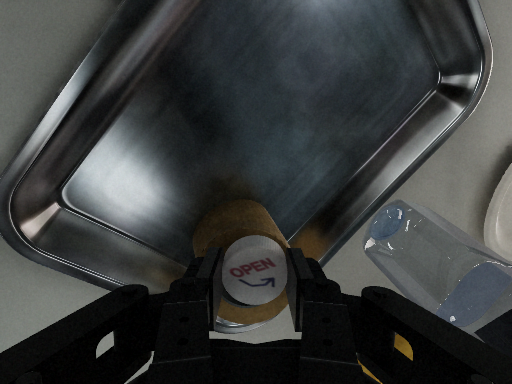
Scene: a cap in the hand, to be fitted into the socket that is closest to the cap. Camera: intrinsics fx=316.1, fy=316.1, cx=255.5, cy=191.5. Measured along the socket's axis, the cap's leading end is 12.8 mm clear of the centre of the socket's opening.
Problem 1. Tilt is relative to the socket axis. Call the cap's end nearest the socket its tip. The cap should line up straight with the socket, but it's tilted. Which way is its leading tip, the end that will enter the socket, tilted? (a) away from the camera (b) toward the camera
b
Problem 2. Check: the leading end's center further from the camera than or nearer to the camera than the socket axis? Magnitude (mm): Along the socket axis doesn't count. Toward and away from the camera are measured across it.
Nearer, 13.3 mm
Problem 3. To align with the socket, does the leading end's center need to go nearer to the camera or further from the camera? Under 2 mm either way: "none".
Further
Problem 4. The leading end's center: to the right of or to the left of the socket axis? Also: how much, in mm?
Right, 4.3 mm
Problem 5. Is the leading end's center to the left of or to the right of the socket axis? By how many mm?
Right, 4.3 mm
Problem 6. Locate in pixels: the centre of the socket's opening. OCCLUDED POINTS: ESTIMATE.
(246, 277)
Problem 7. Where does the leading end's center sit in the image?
(254, 264)
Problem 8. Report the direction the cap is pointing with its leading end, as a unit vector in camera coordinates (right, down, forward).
[0.01, -0.25, 0.97]
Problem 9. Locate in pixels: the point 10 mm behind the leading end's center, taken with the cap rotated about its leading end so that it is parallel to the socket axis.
(254, 272)
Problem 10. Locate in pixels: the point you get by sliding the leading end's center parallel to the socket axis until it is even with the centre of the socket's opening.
(254, 254)
